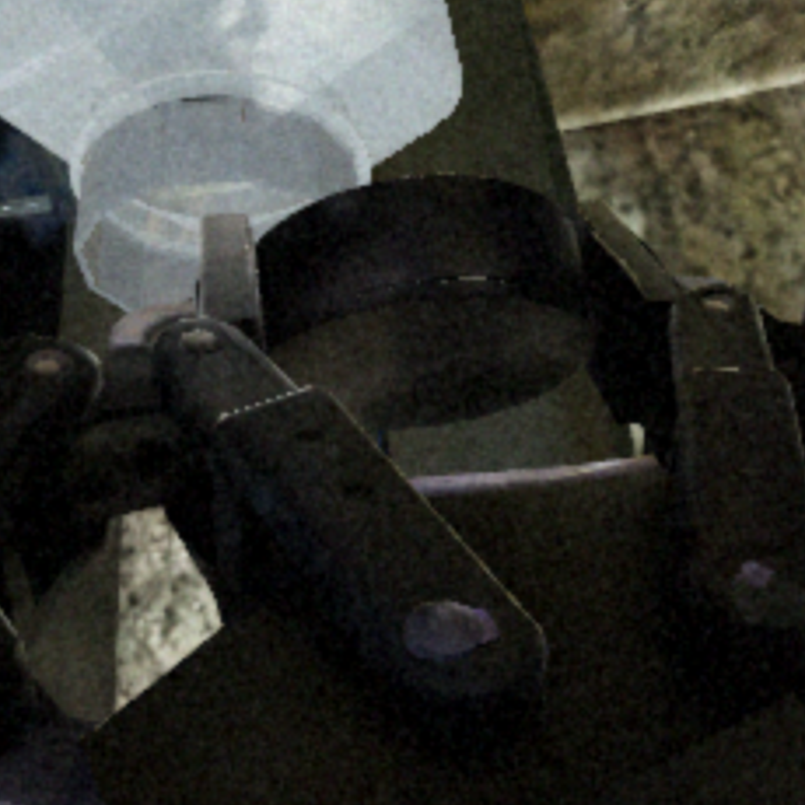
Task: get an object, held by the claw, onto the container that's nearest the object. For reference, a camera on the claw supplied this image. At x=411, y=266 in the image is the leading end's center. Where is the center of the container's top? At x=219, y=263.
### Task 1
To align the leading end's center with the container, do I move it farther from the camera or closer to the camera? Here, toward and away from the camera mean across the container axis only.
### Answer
Farther
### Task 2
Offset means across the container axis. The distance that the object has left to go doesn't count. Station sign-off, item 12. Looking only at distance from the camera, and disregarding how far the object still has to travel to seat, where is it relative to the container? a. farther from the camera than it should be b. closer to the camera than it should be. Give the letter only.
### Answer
b
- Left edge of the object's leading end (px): x=242, y=278
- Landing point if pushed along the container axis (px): x=408, y=238
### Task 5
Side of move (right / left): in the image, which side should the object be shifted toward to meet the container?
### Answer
Left
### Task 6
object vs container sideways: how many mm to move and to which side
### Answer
32.0 mm, left
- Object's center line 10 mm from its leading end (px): x=418, y=321
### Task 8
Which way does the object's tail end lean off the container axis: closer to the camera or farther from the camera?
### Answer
Farther
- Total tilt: 4.1°
